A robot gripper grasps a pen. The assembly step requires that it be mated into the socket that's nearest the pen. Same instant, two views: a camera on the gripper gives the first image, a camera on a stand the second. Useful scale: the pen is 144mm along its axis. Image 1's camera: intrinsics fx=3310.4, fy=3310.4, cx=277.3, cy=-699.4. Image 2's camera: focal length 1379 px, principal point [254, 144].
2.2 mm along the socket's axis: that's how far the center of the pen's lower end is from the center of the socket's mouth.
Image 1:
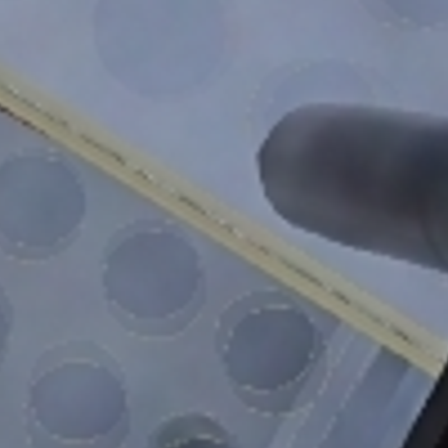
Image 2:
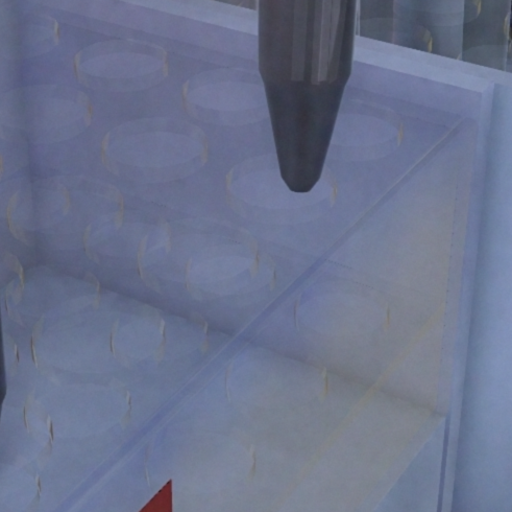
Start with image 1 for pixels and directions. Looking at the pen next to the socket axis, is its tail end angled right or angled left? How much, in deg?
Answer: Right, 12°

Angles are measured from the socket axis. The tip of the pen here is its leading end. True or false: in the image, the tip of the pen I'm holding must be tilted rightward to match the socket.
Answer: True

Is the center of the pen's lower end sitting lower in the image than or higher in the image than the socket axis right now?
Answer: Lower
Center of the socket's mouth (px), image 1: [338, 134]
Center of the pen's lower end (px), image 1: [276, 158]
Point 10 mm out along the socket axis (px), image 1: [345, 139]
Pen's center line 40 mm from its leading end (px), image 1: [416, 188]
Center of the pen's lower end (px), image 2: [300, 189]
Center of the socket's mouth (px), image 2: [281, 181]
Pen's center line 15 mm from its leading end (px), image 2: [305, 55]
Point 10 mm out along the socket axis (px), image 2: [284, 103]
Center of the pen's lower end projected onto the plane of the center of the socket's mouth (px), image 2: [299, 206]
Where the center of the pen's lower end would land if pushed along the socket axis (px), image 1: [275, 156]
